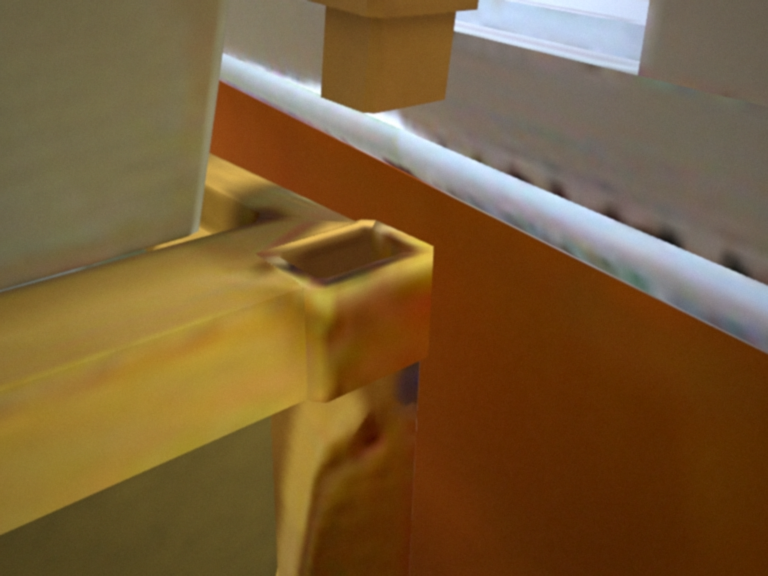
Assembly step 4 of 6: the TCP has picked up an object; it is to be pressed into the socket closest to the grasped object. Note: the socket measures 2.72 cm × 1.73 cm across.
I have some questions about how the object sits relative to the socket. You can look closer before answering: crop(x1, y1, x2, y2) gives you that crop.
crop(110, 0, 580, 470)
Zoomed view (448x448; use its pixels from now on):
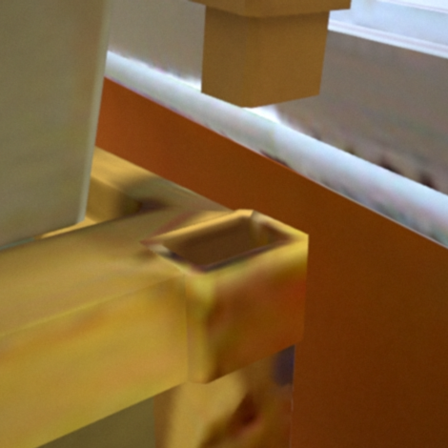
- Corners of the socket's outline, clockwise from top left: [156, 242], [244, 216], [290, 237], [200, 267]
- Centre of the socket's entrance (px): [224, 240]
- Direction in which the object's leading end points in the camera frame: [-0.09, 0.88, 0.47]

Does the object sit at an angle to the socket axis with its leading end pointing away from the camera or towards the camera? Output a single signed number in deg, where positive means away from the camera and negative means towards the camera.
+2

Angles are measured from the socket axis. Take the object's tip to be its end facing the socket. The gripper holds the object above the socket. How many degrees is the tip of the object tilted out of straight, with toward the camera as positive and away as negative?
-2°
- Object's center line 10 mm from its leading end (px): [265, 48]
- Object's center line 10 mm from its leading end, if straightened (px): [262, 47]
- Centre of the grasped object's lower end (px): [261, 92]

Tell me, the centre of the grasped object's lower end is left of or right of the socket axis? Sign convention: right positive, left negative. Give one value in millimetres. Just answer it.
+8.4

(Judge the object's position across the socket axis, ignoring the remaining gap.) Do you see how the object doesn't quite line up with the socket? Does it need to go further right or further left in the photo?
It needs to go further left.

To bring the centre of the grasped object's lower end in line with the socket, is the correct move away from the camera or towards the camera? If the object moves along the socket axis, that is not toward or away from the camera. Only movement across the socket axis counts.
Towards

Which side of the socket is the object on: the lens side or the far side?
the far side
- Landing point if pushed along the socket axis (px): [258, 228]
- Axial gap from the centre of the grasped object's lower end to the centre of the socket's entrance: 33.9 mm

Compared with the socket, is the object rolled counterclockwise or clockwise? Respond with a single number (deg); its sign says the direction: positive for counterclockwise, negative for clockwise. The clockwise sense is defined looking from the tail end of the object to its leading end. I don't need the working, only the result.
+6

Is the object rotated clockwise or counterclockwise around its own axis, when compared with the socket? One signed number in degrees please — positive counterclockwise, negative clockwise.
+6
